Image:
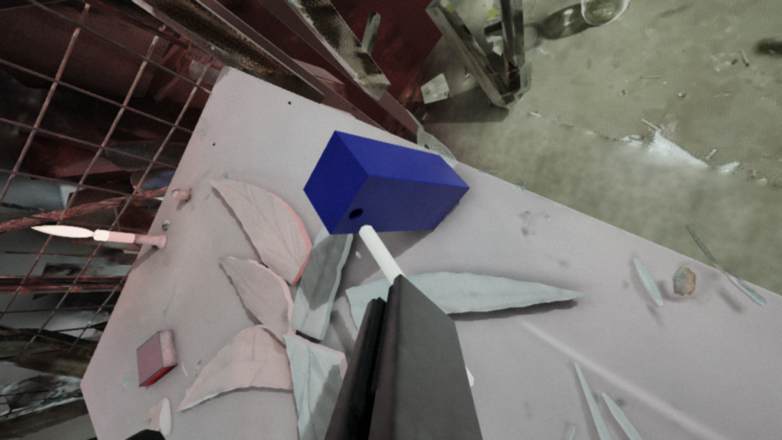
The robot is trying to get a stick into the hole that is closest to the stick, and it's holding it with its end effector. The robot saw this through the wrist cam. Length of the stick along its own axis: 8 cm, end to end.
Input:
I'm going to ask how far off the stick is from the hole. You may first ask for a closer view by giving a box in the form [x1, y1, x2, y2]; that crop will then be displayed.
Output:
[320, 190, 420, 290]
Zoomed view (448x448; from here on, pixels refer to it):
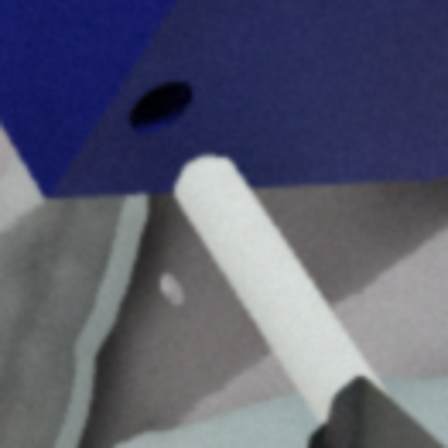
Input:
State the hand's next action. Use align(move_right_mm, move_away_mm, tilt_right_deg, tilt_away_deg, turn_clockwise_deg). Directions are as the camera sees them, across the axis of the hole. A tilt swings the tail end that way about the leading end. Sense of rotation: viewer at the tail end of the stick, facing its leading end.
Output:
align(0.5, -2.2, 0, 0, 0)
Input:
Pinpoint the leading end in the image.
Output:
[196, 169]
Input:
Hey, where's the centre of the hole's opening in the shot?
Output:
[160, 107]
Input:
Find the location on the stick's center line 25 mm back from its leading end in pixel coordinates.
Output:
[317, 353]
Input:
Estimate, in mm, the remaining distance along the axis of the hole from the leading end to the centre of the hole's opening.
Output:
7.6 mm
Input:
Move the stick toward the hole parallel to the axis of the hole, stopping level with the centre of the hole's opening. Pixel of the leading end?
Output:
[163, 118]
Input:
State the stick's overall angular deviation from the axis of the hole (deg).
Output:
1 degree
